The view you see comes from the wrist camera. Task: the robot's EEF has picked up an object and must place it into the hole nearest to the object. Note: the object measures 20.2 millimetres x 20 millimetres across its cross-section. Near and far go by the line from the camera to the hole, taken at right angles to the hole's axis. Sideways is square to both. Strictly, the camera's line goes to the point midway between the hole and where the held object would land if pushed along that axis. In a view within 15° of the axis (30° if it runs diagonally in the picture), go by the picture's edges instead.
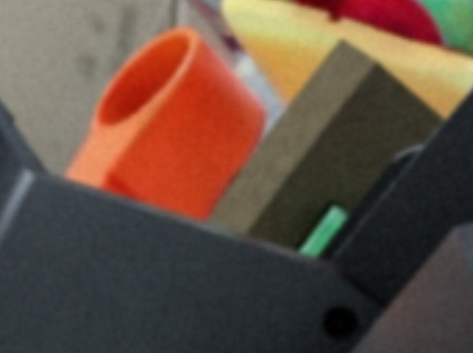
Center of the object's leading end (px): (331, 241)
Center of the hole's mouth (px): (332, 242)
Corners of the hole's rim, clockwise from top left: (330, 199), (377, 226), (334, 281), (284, 260)
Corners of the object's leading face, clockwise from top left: (333, 204), (370, 219), (328, 273), (288, 264)
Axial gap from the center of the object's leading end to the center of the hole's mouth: 2.9 mm
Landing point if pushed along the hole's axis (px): (326, 235)

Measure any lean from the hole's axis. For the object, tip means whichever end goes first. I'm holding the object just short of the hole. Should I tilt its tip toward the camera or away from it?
Away from the camera.

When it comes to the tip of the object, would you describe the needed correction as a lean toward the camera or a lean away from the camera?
Away

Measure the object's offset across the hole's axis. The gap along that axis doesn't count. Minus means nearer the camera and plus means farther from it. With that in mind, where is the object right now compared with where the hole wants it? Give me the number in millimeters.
-3.7 mm

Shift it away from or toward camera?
Away

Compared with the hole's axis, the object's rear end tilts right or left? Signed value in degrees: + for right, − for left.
4

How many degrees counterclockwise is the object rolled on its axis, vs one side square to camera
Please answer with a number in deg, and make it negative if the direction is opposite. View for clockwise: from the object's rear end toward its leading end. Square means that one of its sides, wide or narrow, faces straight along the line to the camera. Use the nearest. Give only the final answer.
15
